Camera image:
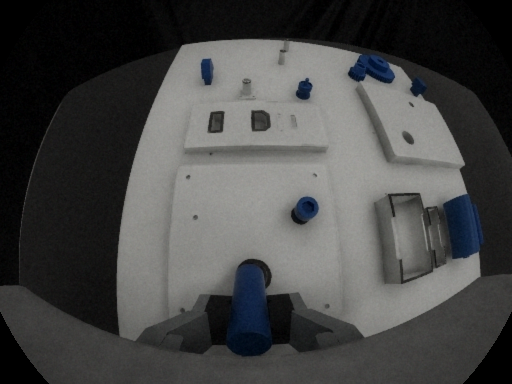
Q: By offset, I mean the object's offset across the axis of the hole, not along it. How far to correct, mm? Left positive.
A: -3 mm

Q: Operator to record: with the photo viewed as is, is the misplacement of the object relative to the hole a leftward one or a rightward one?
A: Leftward

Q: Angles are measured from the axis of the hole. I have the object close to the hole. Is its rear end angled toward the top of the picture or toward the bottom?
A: Bottom

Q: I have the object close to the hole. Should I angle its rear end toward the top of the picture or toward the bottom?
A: Top

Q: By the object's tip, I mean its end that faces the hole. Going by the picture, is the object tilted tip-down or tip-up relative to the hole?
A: tip-up

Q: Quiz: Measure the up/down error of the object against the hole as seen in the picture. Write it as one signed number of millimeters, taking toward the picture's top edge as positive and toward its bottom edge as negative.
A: +1 mm

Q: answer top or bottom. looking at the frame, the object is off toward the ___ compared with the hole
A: top

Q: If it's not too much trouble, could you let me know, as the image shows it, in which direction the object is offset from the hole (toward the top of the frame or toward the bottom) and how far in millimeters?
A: Toward the top of the frame, 1 mm
